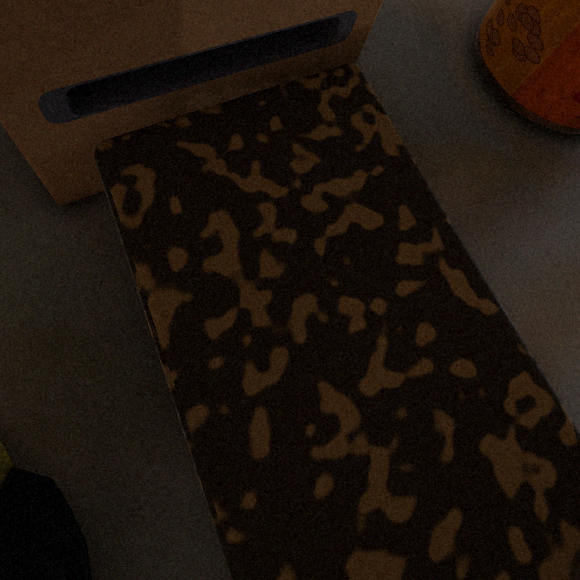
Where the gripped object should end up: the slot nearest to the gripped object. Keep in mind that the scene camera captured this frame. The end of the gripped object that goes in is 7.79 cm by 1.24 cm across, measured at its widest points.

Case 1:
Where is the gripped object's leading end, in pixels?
(236, 102)
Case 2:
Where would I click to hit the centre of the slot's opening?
(216, 63)
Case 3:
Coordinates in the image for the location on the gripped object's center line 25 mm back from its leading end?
(273, 182)
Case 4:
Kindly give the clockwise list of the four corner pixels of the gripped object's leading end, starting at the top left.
(92, 138), (355, 57), (344, 75), (97, 155)
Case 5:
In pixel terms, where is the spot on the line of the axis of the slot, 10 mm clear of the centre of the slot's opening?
(229, 91)
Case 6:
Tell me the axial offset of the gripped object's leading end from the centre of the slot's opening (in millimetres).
12
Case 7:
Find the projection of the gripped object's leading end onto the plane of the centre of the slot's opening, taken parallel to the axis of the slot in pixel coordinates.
(221, 69)
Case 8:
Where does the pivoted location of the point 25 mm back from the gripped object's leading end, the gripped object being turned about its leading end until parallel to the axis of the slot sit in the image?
(272, 180)
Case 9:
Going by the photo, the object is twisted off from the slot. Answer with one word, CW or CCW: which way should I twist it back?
CCW
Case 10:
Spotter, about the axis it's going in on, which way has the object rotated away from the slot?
Clockwise
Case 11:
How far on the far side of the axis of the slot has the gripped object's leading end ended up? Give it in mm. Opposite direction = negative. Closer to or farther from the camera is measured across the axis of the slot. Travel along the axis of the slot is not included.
4
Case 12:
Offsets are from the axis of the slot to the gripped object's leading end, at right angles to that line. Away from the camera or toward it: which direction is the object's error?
Away from the camera.
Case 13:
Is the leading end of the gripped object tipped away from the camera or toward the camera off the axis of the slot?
toward
